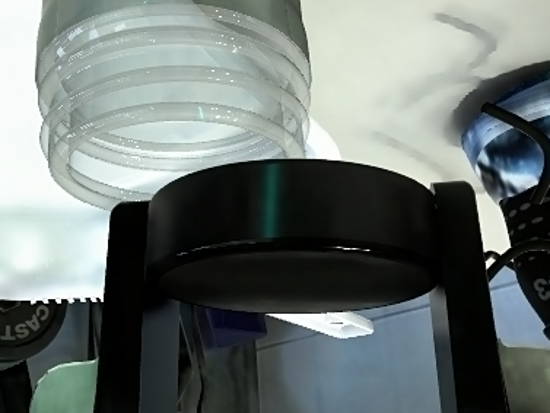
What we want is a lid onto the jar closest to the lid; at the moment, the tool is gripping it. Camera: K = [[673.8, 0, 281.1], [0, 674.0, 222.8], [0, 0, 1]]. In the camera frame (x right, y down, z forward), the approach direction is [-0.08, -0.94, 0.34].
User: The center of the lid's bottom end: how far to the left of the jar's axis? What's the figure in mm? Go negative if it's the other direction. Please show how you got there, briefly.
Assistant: Leading end at [293, 215], jar at [180, 176]
Gap along the axis ≈ 6.6 mm
Pushed straight on, it lands at [290, 181]
Its miss has a component of 108.8 px to the right
Scale that way ≈ 5.73 px/mm
Offset = 108.8 / 5.73 = 19.0 mm
Final answer: -19.0
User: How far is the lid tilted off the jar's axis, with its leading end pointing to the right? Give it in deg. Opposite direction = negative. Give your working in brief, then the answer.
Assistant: Leading end at [293, 215]
10 mm back along its center line: [293, 270]
If it were straight, that would be at [298, 269]
The difference has a component of 4.7 px to the left
At about 5.83 px/mm, that's 4.7 / 5.83 = 0.8 mm
Its tail end leans asin(0.8 / 10) = 5° that way, so its leading end points to the right
Final answer: 5
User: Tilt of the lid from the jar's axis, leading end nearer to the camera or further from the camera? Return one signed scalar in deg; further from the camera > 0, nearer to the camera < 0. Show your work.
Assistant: If it were straight, the lid would be seen about 70° from end-on
It's seen about 71° from end-on
Its tail end leans 71 - 70 = 1° further from the camera, so its leading end points nearer to the camera
Final answer: -1
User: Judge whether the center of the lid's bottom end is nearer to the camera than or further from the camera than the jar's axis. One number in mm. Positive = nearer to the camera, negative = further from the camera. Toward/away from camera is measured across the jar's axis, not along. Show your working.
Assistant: Leading end at [293, 215], jar at [180, 176]
Gap along the axis ≈ 6.6 mm
Pushed straight on, it lands at [290, 181]
Its miss has a component of 11.4 px further from the camera
Scale that way ≈ 2.32 px/mm
Offset = 11.4 / 2.32 = 4.9 mm
Final answer: -4.9
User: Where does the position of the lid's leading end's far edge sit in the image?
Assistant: [286, 253]
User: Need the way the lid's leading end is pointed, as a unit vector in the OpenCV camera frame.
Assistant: [0.00, -0.95, 0.32]
